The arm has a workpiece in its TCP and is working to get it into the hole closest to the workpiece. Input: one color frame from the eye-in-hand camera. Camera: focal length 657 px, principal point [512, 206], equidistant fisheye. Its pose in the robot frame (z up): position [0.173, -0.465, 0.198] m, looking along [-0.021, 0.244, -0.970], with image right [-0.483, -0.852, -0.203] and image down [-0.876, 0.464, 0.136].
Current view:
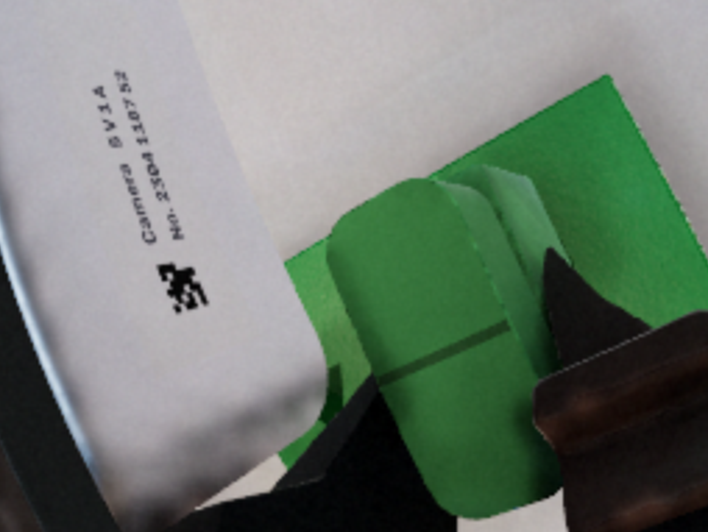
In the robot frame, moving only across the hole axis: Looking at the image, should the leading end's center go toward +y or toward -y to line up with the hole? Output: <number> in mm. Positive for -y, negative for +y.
-3.3
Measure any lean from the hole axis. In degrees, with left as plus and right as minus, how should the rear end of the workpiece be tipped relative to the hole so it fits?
-4.7°
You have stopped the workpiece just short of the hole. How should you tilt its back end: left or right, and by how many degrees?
Right, 4.7°
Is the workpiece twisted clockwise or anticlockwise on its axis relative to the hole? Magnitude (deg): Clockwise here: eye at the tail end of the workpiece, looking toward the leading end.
Clockwise, 1.1 degrees
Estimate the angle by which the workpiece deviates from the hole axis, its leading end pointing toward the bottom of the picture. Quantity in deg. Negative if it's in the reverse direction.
9.7
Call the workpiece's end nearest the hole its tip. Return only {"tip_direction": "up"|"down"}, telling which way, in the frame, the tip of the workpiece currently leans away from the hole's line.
{"tip_direction": "down"}
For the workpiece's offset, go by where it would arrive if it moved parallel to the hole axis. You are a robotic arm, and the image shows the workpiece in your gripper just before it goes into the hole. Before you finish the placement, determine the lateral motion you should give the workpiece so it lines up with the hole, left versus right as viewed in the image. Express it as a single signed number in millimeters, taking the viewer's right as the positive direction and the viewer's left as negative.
-2.9 mm
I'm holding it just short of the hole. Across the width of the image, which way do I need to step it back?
To the left.
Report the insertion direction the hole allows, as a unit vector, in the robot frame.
[0.00, 0.00, -1.00]
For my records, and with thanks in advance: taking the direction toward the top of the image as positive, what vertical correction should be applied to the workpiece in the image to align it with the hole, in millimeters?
-1.5 mm
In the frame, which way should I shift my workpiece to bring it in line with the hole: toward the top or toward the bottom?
bottom
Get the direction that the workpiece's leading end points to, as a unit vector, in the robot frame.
[-0.19, 0.01, -0.98]
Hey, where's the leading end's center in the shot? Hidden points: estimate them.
[528, 314]
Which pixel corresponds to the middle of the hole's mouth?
[529, 299]
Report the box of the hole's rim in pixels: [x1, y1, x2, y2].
[427, 173, 632, 414]
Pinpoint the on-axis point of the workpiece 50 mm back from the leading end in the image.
[455, 348]
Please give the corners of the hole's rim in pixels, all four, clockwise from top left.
[427, 226], [524, 173], [632, 371], [534, 414]
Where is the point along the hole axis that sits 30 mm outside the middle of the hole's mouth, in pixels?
[506, 334]
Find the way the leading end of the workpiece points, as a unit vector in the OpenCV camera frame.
[0.28, 0.04, 0.96]
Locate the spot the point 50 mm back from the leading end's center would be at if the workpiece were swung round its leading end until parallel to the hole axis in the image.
[477, 395]
